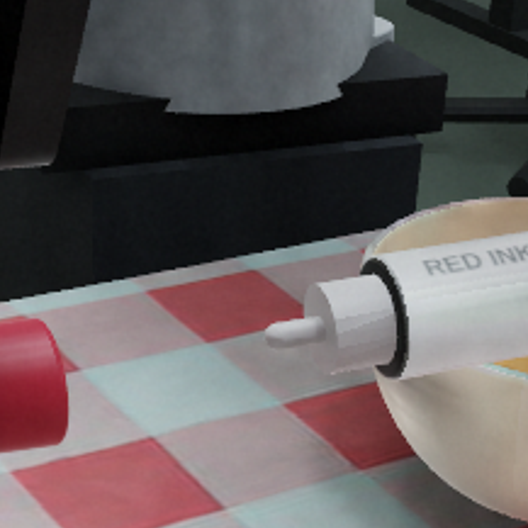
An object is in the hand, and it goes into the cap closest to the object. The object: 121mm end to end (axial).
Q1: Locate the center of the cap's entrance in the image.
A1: (50, 381)

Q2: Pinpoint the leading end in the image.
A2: (264, 339)

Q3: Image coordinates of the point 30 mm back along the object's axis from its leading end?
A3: (498, 299)

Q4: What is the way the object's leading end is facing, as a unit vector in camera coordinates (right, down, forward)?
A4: [-0.91, 0.21, -0.35]

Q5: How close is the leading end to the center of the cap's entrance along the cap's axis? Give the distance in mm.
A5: 24.5 mm

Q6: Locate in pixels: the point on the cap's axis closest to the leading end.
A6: (255, 351)

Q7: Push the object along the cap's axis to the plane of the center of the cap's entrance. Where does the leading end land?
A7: (56, 368)

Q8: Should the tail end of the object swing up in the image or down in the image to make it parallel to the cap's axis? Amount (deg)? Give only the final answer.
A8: down, 1 degree

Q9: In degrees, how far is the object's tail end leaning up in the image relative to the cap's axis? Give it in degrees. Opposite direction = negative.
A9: 1

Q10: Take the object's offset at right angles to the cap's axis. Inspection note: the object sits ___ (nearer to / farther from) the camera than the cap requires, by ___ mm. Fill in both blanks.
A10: Nearer to, 3.4 mm

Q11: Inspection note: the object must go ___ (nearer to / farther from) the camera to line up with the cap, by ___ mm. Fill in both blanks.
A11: Farther from, 3.4 mm

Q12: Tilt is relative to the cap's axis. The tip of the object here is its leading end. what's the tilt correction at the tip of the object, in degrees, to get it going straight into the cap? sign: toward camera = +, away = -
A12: +5°
